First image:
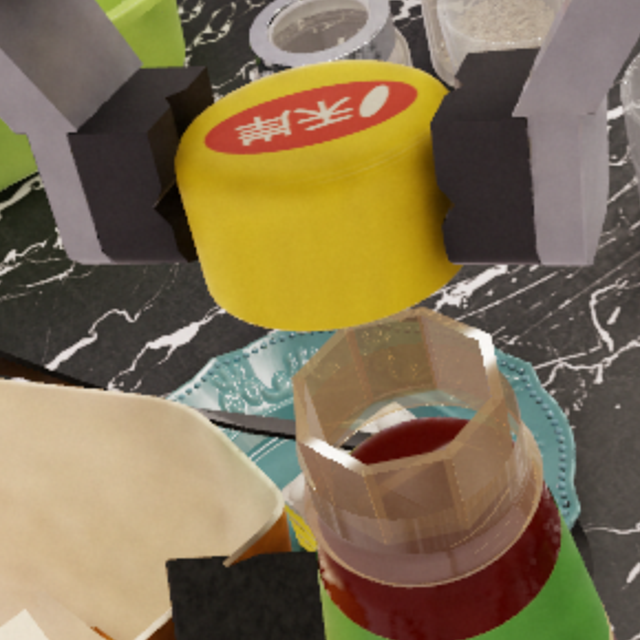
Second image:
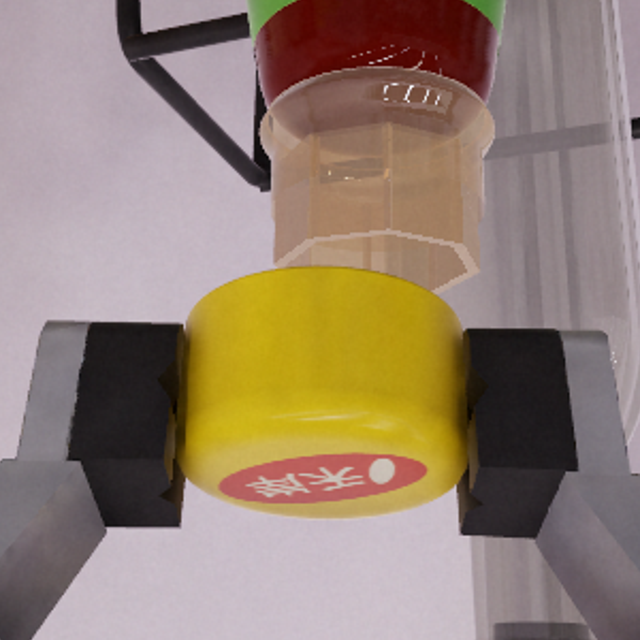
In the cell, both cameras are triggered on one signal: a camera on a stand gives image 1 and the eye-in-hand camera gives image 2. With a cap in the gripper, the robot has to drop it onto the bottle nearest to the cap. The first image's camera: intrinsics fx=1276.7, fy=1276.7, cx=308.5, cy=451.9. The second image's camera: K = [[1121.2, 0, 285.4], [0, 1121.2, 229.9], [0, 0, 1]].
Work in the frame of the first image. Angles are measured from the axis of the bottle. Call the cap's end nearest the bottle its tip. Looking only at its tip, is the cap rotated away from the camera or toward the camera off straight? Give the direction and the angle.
Toward the camera, 10°
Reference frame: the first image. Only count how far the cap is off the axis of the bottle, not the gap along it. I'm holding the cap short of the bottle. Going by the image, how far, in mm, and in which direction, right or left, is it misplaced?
2 mm, left
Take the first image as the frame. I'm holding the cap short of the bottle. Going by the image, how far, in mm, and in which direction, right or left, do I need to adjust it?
2 mm, right
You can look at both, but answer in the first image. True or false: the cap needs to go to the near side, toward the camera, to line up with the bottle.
True
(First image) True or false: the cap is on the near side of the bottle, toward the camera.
False
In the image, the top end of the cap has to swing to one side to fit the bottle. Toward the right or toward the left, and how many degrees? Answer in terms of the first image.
Toward the left, 4°
